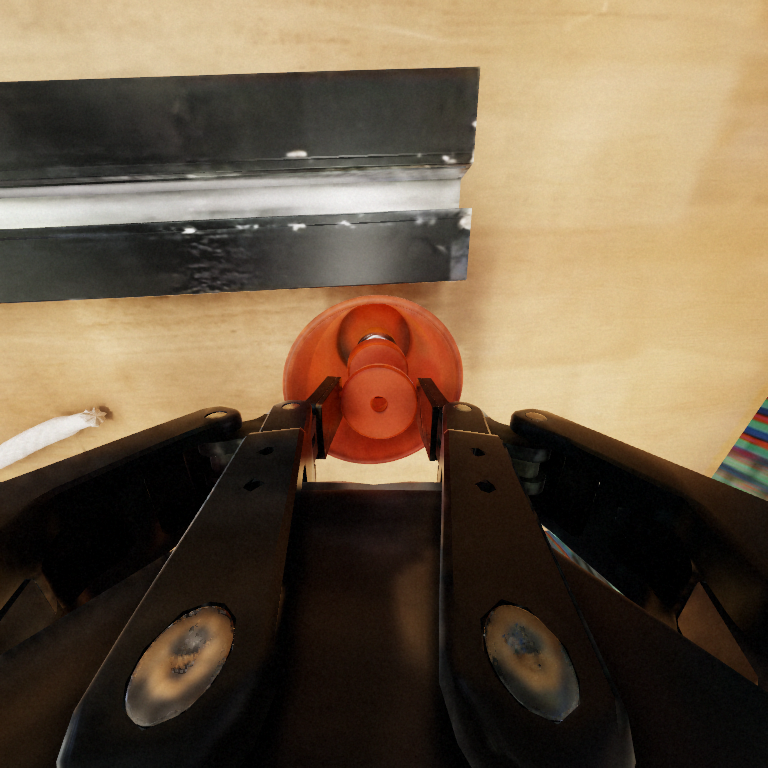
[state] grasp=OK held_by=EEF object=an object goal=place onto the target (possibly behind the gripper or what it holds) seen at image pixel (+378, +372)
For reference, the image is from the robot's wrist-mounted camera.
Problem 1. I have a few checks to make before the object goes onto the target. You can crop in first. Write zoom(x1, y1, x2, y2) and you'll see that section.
zoom(320, 310, 480, 470)
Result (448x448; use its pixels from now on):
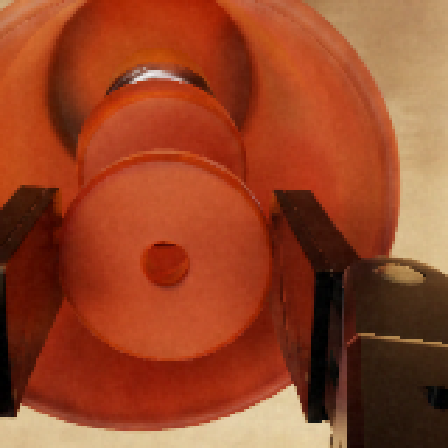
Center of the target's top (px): x=163, y=175
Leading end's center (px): x=167, y=248
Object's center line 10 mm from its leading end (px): x=166, y=268
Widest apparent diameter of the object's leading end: 205 px
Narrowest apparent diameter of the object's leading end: 191 px
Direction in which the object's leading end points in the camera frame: [0.00, -0.28, 0.96]
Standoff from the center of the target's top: 26.7 mm
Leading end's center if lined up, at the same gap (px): x=166, y=227
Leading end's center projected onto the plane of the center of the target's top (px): x=163, y=193

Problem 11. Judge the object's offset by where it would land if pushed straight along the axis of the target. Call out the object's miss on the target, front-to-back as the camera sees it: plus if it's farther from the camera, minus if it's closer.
+4.3 mm

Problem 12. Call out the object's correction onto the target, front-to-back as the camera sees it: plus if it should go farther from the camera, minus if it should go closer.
-4.3 mm

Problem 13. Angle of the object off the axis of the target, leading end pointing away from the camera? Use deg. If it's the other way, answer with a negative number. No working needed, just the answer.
7

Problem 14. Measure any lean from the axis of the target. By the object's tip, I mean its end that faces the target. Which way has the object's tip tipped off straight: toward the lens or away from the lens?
Away from the lens, by 7°.

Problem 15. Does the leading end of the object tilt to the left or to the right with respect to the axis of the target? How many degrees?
2 deg right
